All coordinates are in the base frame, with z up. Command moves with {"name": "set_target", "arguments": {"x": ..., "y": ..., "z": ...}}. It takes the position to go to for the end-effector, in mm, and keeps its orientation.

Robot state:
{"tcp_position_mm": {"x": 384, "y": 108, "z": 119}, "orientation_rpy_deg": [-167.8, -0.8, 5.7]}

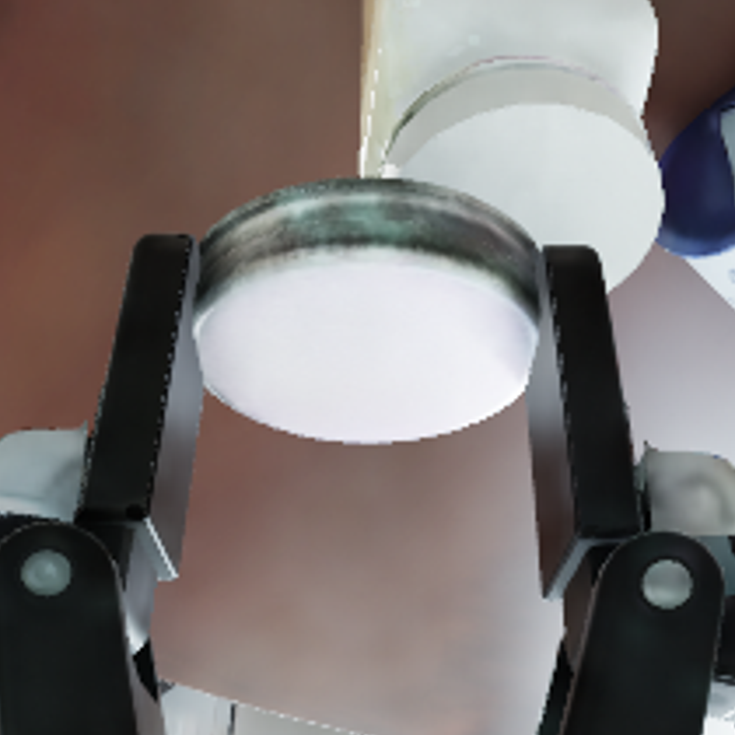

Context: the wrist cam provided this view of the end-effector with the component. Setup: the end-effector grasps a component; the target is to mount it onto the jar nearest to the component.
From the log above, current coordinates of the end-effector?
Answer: {"x": 384, "y": 108, "z": 119}

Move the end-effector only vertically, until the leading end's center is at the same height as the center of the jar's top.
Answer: {"name": "set_target", "arguments": {"x": 384, "y": 108, "z": 105}}
